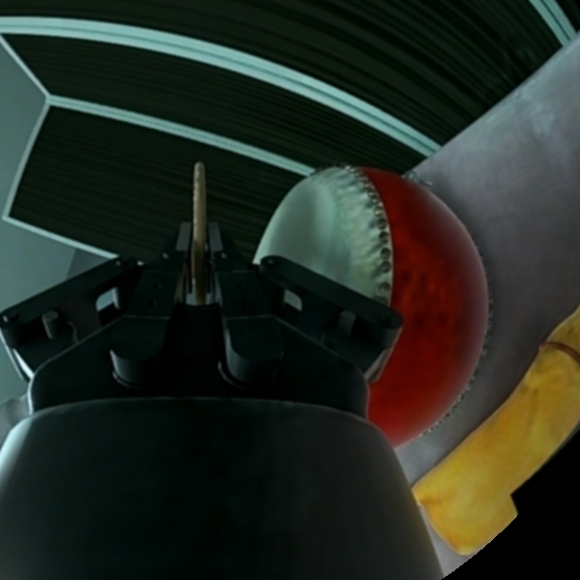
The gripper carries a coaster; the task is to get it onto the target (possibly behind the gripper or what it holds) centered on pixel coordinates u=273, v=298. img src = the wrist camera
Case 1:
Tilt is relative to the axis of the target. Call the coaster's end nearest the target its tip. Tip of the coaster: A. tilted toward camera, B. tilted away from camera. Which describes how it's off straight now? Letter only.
A

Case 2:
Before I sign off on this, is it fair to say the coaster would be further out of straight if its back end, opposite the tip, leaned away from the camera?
Yes

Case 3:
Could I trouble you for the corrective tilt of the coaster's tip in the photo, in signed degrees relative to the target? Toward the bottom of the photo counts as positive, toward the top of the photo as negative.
+16.1°

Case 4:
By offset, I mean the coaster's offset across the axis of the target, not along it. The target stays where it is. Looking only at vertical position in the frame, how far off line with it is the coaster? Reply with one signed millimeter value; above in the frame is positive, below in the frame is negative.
+2.4 mm

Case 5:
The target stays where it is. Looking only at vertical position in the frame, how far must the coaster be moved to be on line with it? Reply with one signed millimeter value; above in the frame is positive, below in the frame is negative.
-2.4 mm
